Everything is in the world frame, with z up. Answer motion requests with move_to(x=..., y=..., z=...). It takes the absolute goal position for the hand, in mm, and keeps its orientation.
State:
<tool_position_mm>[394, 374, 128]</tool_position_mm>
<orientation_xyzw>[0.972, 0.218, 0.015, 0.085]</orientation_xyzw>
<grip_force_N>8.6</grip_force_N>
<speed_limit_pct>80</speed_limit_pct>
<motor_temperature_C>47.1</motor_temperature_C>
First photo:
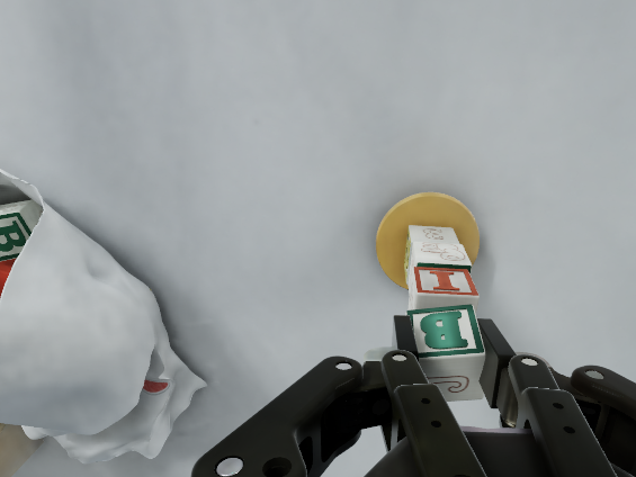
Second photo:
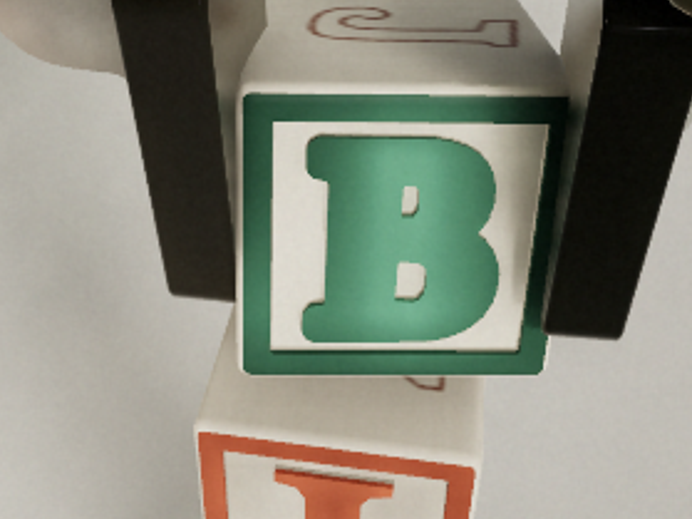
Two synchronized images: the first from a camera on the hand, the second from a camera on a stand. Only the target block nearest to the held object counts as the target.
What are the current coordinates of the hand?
[394, 374, 128]

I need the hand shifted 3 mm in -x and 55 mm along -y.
move_to(x=391, y=319, z=128)

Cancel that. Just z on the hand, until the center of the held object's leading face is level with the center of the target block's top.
move_to(x=394, y=374, z=121)
